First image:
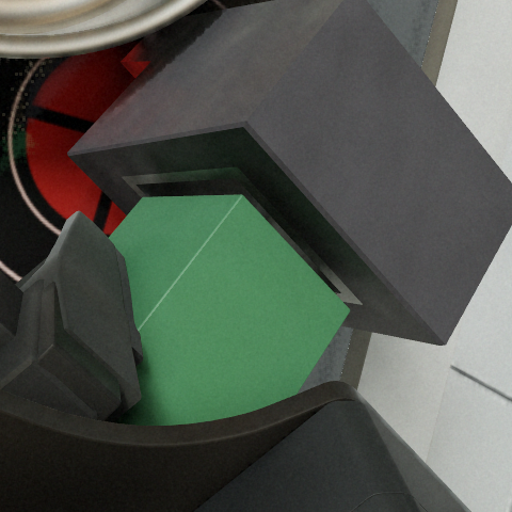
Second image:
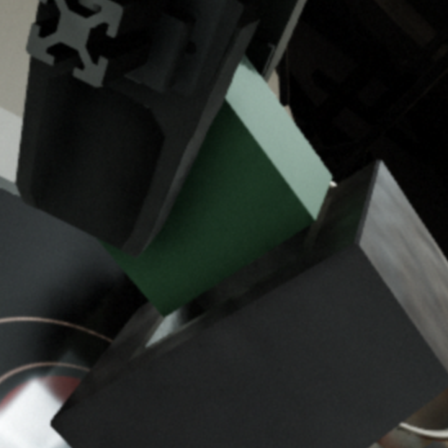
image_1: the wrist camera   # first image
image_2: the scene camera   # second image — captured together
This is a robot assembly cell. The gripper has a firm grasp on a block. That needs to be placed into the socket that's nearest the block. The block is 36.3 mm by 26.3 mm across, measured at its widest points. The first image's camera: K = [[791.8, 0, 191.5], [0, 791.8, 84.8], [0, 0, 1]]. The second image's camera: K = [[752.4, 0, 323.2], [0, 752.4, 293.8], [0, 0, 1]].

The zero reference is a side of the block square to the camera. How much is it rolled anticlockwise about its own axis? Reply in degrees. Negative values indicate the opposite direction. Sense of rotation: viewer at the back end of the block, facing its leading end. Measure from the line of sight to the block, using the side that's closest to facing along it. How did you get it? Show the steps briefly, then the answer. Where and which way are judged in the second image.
Across its leading end, its midline runs from (183,289) to (325,197)
Square to the camera, that would run from (178,301) to (323,189)
So it's rolled about 23° clockwise
Answer: -23
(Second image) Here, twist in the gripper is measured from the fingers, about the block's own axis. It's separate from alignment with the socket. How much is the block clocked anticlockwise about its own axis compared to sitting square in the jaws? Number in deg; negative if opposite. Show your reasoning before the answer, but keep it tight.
Across its leading end, its midline runs from (183,289) to (325,197)
Square in the fingers, that would run from (184,288) to (325,198)
So it's rolled about 2° anticlockwise
Answer: 2
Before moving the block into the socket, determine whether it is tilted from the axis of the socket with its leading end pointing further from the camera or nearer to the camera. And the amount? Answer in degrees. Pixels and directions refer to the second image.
0°
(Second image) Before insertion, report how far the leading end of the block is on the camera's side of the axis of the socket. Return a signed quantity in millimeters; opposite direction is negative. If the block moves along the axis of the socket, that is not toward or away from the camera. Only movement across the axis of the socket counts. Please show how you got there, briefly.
The second image: leading end at (251,245), socket at (234,274)
The first image: leading end at (237,247), socket at (229,234)
Let g be the gap along the axis, d the offset away from the second image's camera, and s the offset to the right in the second image
s ≈ 6.3 mm
In the second image it looks 2.6 mm out along the axis: 0.98 g + 0.21 d = 2.6
In the first image it looks 2.4 mm across the axis (right is positive): -1.0 d = 2.4
Solving: g = 3.2 mm, d = -2.4 mm
Answer: 2.4
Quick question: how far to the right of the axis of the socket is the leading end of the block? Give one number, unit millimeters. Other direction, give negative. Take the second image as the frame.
6.3
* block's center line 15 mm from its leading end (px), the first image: (184,318)
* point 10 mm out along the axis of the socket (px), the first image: (196,277)
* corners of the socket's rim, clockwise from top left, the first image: (135,184), (235,178), (341,293), (224,276)
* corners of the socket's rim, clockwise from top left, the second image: (186,288), (319,206), (297,257), (143,348)
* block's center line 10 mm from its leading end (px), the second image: (220,205)
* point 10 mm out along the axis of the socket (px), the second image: (204,235)
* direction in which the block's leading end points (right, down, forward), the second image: [0.58, 0.76, 0.29]
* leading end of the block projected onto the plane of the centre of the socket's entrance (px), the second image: (261,258)
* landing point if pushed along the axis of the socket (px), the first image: (247,233)
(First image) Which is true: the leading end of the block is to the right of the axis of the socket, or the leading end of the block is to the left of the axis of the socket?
right
